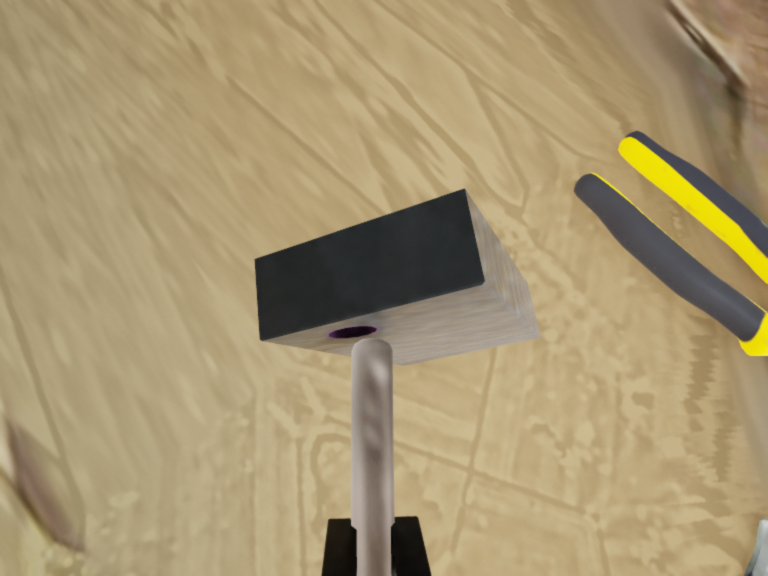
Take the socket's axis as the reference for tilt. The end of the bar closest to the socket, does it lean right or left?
It leans right.
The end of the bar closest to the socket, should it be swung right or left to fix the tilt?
It should be swung left.
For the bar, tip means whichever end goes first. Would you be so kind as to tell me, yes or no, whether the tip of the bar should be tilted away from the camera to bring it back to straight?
Yes
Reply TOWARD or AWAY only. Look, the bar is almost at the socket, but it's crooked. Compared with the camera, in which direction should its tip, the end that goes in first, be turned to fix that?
AWAY
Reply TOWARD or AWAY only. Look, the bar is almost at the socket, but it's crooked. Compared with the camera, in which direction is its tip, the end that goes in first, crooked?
TOWARD
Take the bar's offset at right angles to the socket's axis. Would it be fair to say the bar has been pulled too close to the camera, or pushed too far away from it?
pushed
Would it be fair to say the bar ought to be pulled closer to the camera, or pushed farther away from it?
pulled
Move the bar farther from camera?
No
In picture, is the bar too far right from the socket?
Yes
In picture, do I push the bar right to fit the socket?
No
